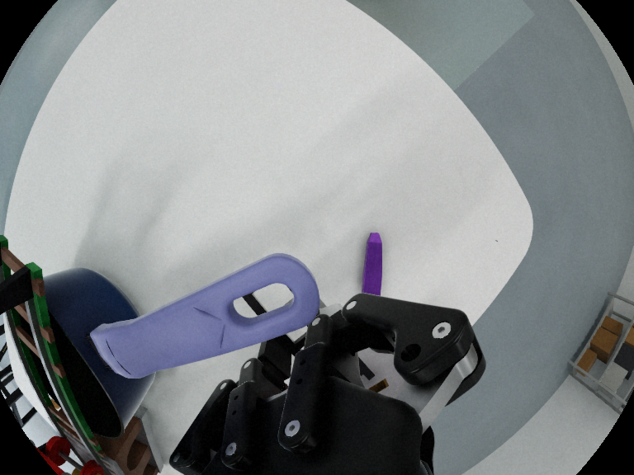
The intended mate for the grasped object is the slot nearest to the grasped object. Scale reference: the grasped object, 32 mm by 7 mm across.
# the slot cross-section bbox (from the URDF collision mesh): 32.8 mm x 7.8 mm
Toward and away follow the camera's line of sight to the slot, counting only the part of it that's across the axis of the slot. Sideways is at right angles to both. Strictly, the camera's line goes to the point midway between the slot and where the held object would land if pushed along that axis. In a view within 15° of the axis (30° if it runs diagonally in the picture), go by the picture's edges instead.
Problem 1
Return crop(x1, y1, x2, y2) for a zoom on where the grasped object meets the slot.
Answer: crop(230, 270, 410, 450)
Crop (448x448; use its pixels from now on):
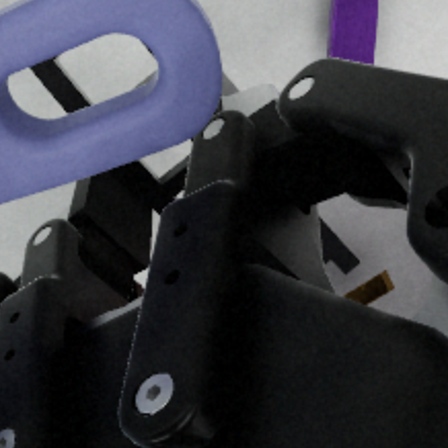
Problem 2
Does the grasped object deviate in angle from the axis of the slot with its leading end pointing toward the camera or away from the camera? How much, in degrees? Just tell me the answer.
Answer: Toward, 5°
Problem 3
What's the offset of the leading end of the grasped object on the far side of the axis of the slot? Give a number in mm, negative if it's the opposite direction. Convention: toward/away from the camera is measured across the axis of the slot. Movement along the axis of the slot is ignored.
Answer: 6.9
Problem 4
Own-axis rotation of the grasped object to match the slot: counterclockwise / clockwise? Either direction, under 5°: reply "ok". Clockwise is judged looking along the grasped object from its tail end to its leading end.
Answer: Clockwise
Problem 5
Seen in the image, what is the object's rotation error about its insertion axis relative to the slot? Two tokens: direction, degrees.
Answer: anticlockwise 15
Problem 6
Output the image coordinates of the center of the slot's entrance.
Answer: [337, 310]
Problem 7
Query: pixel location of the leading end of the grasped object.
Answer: [316, 291]
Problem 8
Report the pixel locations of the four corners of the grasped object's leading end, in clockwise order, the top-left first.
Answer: [271, 318], [351, 253], [361, 262], [278, 330]
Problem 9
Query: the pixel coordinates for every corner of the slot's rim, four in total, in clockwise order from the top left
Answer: [290, 326], [381, 273], [388, 290], [294, 344]
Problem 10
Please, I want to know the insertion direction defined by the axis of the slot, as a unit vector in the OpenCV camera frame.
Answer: [0.60, 0.78, 0.17]
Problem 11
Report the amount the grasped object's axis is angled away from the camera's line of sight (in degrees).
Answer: 52°
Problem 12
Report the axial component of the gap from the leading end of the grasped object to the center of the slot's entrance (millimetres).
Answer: 5.8 mm
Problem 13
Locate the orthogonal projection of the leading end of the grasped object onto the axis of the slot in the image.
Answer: [327, 301]
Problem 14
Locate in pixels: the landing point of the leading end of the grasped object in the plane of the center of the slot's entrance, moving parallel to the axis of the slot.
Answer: [325, 300]
